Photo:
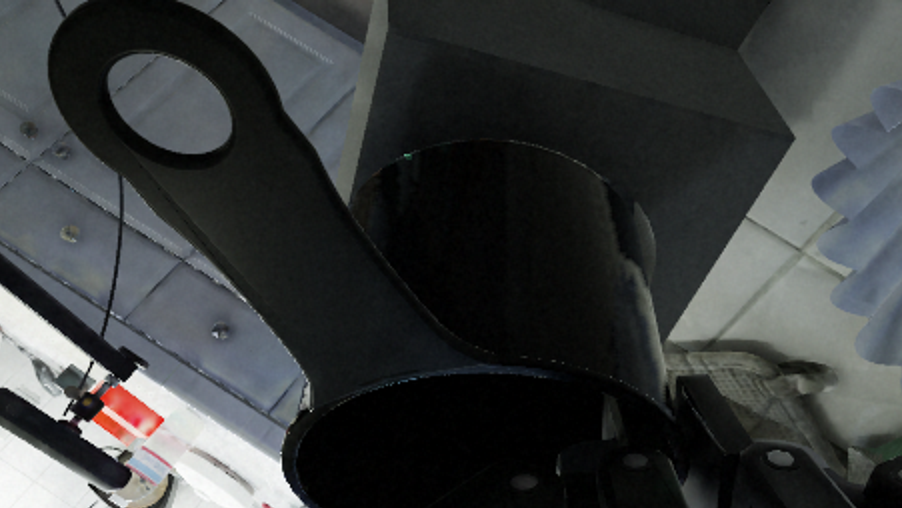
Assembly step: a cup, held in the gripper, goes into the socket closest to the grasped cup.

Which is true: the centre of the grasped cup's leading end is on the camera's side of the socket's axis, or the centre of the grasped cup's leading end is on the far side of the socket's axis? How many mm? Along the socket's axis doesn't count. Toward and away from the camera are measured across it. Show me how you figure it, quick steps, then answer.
Leading end at (489, 252), socket at (523, 277)
Gap along the axis ≈ 17.5 mm
Pushed straight in, it lands at (482, 208)
Its miss has a component of 75.2 px towards the camera
Scale that way ≈ 2.97 px/mm
Offset = 75.2 / 2.97 = 25.3 mm
Answer: Camera's side, 25.3 mm
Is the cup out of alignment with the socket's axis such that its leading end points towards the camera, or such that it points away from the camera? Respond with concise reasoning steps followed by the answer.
Leading end at (489, 252)
50 mm back along its center line: (486, 434)
If it were straight, that would be at (514, 415)
The difference has a component of 17.0 px away from the camera
At about 3.14 px/mm, that's 17.0 / 3.14 = 5.4 mm
Its tail end leans asin(5.4 / 50) = 6° that way, so its leading end points towards the camera
Answer: Towards
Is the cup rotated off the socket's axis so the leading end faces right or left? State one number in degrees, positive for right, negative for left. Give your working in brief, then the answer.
Leading end at (489, 252)
50 mm back along its center line: (486, 434)
If it were straight, that would be at (514, 415)
The difference has a component of 31.8 px left
At about 5.06 px/mm, that's 31.8 / 5.06 = 6.3 mm
Its tail end leans asin(6.3 / 50) = 7° that way, so its leading end points right
Answer: 7
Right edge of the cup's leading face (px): (634, 240)
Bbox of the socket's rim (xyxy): [388, 161, 655, 368]
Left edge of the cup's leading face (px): (347, 264)
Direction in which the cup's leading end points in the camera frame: [-0.02, -0.81, 0.59]
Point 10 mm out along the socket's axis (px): (528, 302)
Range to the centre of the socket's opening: 22.0 cm
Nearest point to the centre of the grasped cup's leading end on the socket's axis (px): (532, 321)
